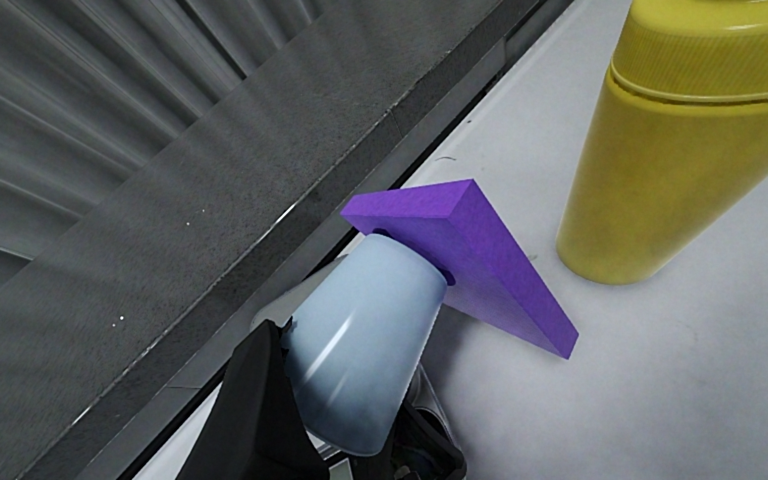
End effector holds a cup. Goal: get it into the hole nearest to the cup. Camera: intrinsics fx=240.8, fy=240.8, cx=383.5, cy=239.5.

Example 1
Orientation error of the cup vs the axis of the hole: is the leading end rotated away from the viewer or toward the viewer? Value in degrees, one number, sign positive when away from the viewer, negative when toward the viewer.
1
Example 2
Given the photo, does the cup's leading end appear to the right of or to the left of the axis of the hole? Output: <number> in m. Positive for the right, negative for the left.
-0.0016
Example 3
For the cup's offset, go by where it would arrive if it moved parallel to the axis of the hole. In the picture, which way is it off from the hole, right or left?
left
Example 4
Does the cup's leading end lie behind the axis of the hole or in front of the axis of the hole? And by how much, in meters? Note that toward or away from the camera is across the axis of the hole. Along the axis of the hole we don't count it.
Unclear from this view: somewhere between 0.0150 m in front and 0.0030 m in front. A closer look or another angle would help.
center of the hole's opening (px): [411, 258]
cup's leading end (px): [406, 260]
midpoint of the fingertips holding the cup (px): [321, 354]
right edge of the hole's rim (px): [453, 285]
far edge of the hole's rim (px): [406, 265]
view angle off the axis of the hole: 76°
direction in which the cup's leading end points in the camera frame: [0.56, -0.79, 0.25]
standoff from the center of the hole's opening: 0.0047 m
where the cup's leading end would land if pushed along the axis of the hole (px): [410, 254]
